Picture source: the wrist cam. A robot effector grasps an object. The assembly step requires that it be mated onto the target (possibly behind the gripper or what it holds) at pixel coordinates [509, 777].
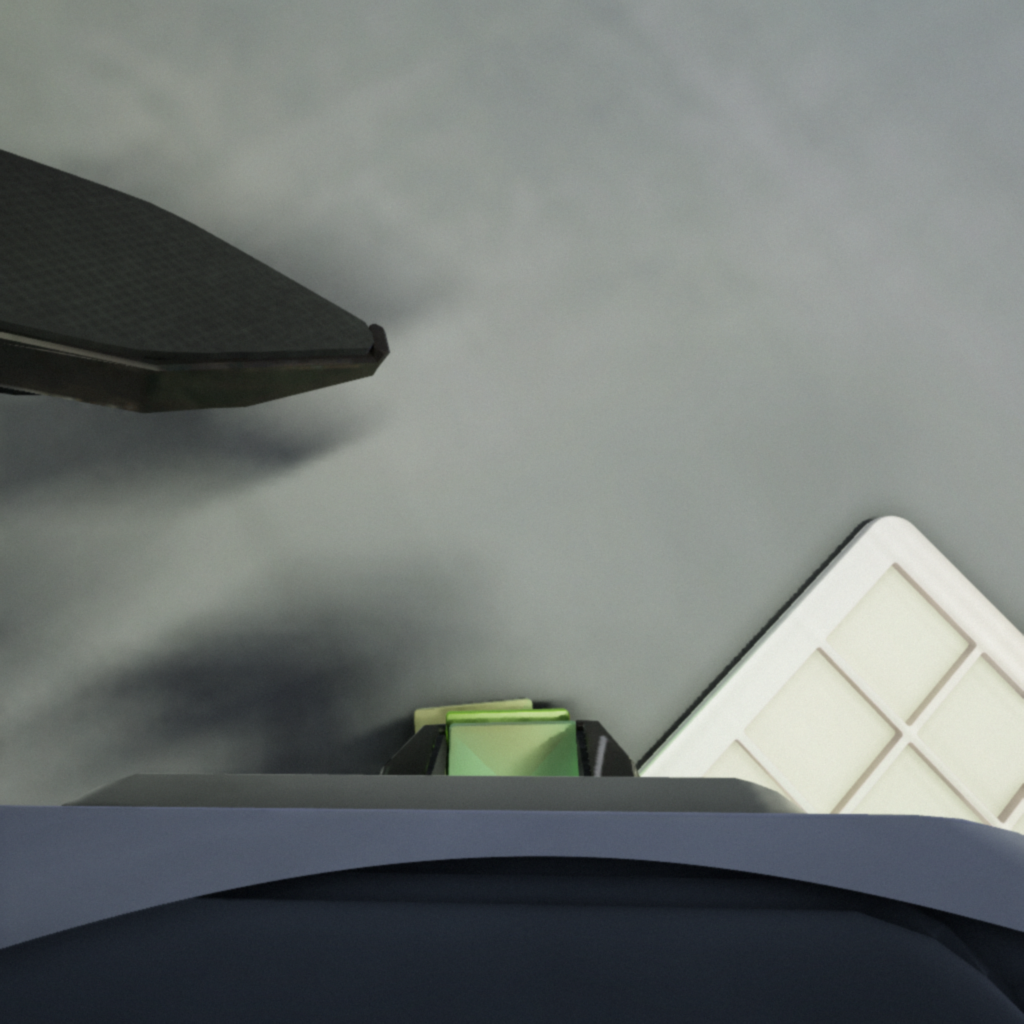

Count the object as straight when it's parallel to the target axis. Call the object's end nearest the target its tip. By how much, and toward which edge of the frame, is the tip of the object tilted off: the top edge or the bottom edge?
6° toward the top edge
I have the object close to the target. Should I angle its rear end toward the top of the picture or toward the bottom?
Top
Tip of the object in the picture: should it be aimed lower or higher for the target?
lower
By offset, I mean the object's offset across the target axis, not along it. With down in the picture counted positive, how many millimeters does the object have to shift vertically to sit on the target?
-1.5 mm
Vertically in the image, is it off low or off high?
Low
